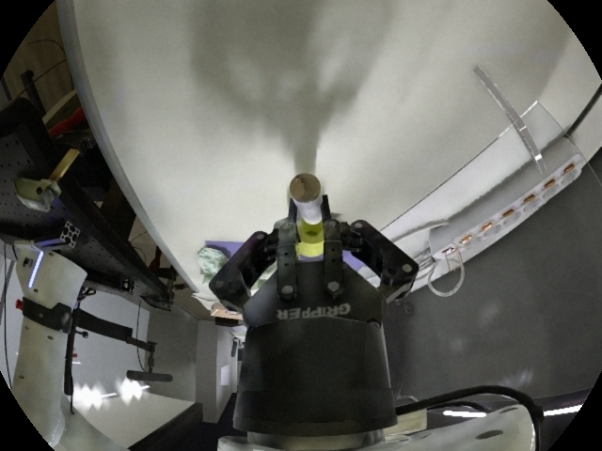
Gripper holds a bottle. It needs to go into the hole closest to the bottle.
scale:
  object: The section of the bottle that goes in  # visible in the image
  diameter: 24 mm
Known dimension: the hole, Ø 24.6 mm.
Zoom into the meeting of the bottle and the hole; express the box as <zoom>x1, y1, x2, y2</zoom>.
<zoom>220, 130, 370, 280</zoom>
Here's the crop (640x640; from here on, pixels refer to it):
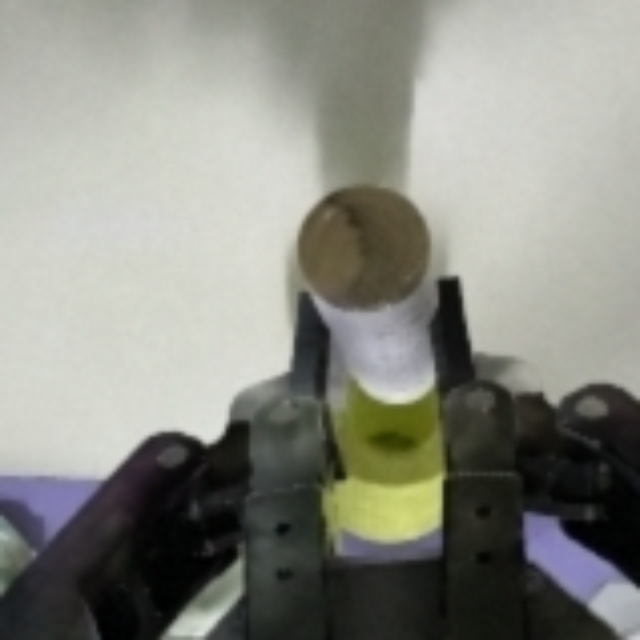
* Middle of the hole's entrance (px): x=393, y=412
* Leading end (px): x=397, y=364
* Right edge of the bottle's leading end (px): x=440, y=365
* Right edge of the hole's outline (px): x=439, y=415
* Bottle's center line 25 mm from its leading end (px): x=388, y=332
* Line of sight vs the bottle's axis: 17°
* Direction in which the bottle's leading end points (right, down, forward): [0.13, 0.24, 0.96]
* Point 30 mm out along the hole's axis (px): x=397, y=347
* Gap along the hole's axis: 23 mm
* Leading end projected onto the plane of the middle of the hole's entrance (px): x=394, y=412
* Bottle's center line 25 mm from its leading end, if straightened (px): x=401, y=302

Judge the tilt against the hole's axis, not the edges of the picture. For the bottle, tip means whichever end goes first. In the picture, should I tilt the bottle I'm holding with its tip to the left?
Yes

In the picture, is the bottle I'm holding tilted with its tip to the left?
No

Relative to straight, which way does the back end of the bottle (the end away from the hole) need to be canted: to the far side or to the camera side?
Far side
